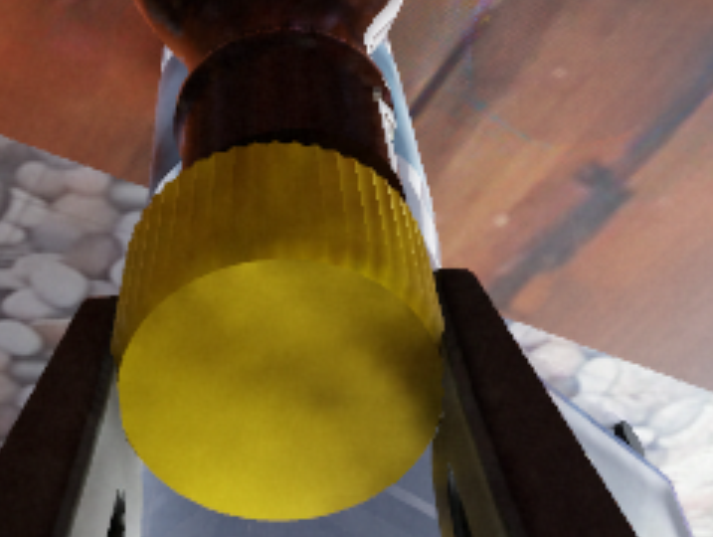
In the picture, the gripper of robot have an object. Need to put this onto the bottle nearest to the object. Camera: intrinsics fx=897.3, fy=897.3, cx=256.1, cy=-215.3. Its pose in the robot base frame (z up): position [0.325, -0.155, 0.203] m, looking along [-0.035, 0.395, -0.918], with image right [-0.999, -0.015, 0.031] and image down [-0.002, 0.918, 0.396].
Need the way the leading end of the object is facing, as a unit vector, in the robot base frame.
[-0.02, 0.15, -0.99]
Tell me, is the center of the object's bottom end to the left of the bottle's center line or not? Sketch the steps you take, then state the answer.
Leading end at [276, 272], bottle at [292, 217]
Gap along the axis ≈ 6.2 mm
Pushed straight on, it lands at [273, 221]
Its miss has a component of 18.9 px left
Scale that way ≈ 9.15 px/mm
Offset = 18.9 / 9.15 = 2.1 mm
So: yes
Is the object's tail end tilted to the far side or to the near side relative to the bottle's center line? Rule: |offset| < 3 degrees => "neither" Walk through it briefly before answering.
Leading end at [276, 272]
10 mm back along its center line: [279, 356]
If it were straight, that would be at [282, 368]
The difference has a component of 11.0 px to the near side
At about 7.16 px/mm, that's 11.0 / 7.16 = 1.5 mm
Its tail end leans asin(1.5 / 10) = 9° that way, so its leading end points to the far side
So: near side
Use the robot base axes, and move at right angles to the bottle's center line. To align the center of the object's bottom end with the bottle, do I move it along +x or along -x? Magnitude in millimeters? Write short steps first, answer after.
Move right ≈ 2.1 mm, along [-1.00, -0.08, 0.00]
Move to the far side ≈ -0.5 mm, along [-0.08, 1.00, 0.00]
x: 2.1 × -1.0 + -0.5 × -0.08 = -2.1 mm
So: 2.1 mm -x
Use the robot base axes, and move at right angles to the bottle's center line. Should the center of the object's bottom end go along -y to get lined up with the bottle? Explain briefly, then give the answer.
Move right ≈ 2.1 mm, along [-1.00, -0.08, 0.00]
Move to the far side ≈ -0.5 mm, along [-0.08, 1.00, 0.00]
y: 2.1 × -0.08 + -0.5 × 1.0 = -0.7 mm
So: yes
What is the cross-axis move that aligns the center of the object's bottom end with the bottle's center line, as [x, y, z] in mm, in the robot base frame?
[-2.0, -0.7, 0.0]
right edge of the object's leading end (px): [427, 262]
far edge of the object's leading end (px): [284, 392]
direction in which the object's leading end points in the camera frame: [-0.01, -0.25, 0.97]
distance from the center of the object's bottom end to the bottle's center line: 2.1 mm
